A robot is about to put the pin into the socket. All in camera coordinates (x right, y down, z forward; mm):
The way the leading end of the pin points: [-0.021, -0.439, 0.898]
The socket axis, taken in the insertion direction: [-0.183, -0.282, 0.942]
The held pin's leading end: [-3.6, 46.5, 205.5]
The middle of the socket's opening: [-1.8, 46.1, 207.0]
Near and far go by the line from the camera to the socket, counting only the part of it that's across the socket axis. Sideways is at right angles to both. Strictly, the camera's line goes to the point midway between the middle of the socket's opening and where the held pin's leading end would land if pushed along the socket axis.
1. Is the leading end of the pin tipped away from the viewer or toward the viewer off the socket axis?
toward

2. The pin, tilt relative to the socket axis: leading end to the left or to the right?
right

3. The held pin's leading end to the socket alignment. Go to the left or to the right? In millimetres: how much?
right, 2.0 mm

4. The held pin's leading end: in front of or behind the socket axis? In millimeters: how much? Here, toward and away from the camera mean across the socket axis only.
in front, 0.6 mm
